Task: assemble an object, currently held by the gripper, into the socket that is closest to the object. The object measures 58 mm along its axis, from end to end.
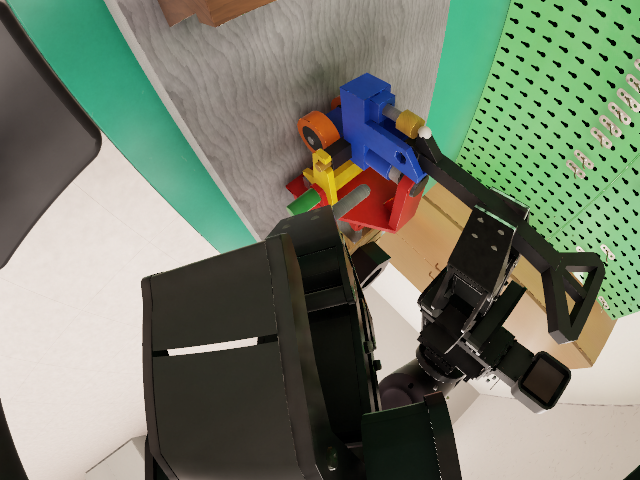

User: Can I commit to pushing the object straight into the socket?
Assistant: No. Swing the object's tail end 5° away from the camera, pivoting on its leading end. Move the object 2.1 mm up in the image. Then slide it straight in.

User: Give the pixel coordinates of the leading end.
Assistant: (366,188)

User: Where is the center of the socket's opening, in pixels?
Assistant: (400,158)

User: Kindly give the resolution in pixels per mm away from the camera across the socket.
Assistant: 0.9

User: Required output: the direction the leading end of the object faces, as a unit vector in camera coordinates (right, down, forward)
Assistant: [0.75, -0.60, 0.28]

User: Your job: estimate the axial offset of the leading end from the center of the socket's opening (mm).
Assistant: 32.2

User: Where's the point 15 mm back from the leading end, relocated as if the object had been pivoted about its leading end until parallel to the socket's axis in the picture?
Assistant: (348,202)

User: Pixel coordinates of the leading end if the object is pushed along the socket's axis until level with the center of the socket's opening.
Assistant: (402,160)

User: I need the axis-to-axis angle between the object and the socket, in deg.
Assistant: 5
